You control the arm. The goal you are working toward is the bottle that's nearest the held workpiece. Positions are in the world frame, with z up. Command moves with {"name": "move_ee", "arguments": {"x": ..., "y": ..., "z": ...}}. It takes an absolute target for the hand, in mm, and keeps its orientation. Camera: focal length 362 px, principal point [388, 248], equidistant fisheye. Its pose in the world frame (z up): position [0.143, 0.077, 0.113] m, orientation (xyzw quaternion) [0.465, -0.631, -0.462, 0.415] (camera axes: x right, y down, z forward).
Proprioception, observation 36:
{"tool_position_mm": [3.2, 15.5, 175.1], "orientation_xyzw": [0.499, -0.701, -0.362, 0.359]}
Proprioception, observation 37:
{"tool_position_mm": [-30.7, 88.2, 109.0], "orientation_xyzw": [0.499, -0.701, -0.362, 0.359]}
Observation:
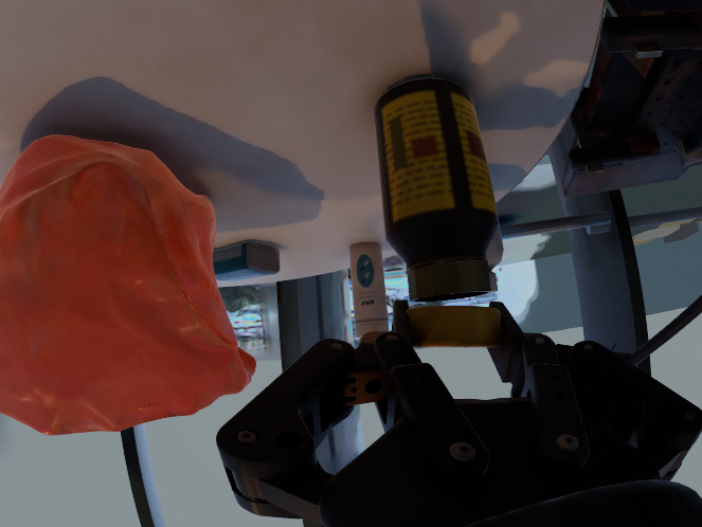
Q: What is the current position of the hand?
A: [-30.7, 88.2, 109.0]
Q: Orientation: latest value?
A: [0.499, -0.701, -0.362, 0.359]
